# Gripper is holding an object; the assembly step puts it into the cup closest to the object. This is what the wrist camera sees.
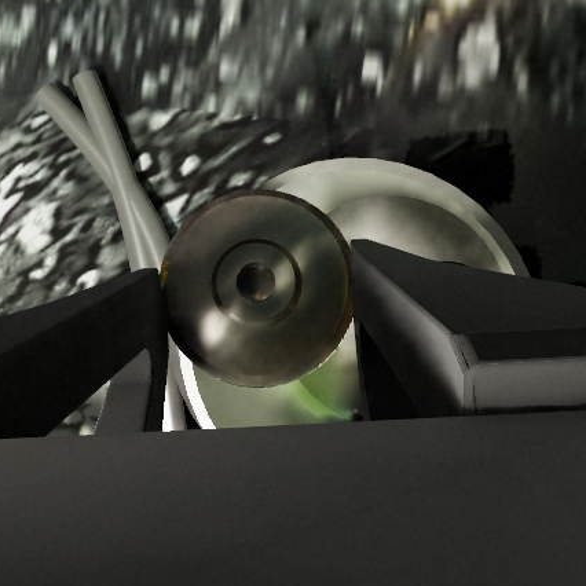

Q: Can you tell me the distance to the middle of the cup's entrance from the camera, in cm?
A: 14.5 cm
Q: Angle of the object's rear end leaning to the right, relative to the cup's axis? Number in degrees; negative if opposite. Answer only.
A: 10
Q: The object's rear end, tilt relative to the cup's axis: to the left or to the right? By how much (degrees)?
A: 10 degrees right
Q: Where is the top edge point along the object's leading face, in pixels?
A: (260, 195)
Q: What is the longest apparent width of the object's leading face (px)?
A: 195
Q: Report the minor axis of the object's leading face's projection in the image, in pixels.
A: 190
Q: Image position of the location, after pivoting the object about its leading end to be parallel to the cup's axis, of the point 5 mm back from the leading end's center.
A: (250, 291)
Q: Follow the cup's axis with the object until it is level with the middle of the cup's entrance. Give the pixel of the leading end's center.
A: (270, 286)
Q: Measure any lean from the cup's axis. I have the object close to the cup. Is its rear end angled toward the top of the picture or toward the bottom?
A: Top
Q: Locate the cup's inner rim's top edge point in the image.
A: (351, 169)
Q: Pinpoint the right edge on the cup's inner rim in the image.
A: (532, 347)
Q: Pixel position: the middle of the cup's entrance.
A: (352, 341)
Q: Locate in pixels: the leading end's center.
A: (259, 289)
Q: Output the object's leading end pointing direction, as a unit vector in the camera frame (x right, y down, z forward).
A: [0.08, 0.26, 0.96]
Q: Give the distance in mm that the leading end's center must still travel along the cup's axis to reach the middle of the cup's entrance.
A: Hard to tell from nearly end-on: probably 2 to 17 mm. A look from the side would settle it.
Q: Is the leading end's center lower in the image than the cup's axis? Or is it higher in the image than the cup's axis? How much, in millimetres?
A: 8.7 mm higher
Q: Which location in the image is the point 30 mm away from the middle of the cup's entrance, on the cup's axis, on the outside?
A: (316, 369)
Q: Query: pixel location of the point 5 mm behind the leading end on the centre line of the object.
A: (256, 283)
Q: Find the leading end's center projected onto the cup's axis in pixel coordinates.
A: (344, 347)
